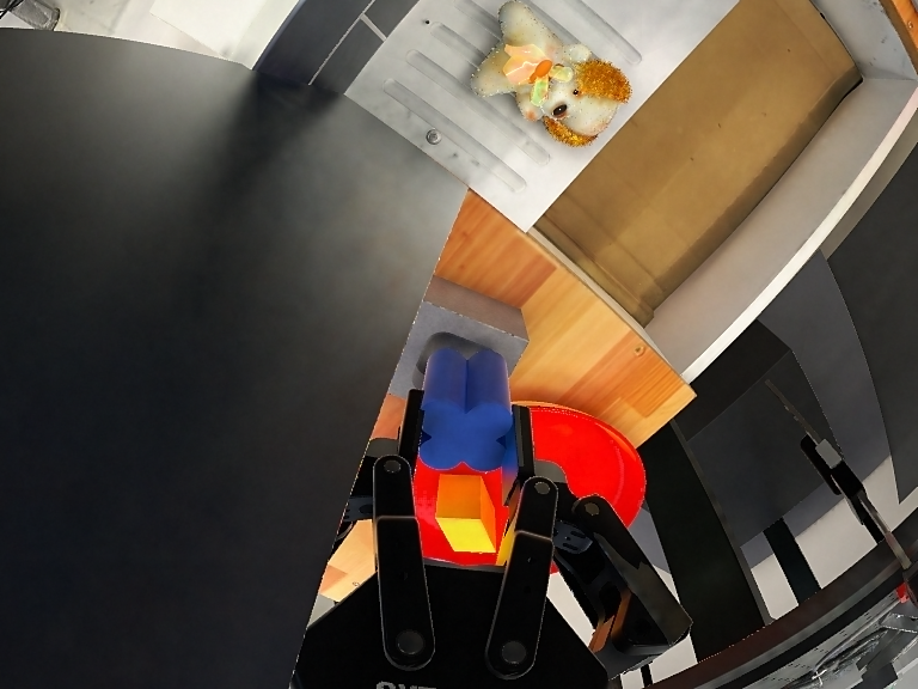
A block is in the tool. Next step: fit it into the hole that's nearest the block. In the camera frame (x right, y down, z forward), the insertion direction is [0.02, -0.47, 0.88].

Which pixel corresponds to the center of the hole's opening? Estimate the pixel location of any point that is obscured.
[454, 371]
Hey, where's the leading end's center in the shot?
[466, 382]
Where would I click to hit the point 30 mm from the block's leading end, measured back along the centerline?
[464, 424]
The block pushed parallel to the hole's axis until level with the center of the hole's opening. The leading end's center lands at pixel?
[466, 370]
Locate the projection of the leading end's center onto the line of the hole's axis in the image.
[453, 383]
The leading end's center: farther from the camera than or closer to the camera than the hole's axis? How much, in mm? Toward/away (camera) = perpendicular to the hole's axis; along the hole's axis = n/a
closer, 0.7 mm
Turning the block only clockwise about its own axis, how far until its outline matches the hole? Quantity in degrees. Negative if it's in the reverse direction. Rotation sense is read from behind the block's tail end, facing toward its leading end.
21
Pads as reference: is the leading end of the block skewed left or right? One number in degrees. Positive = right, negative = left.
0
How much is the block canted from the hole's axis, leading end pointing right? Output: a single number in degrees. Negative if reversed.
1
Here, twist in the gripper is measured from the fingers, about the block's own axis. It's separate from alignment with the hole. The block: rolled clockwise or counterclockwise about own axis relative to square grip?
counterclockwise
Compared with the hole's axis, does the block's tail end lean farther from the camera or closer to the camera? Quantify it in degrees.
farther, 1 degree
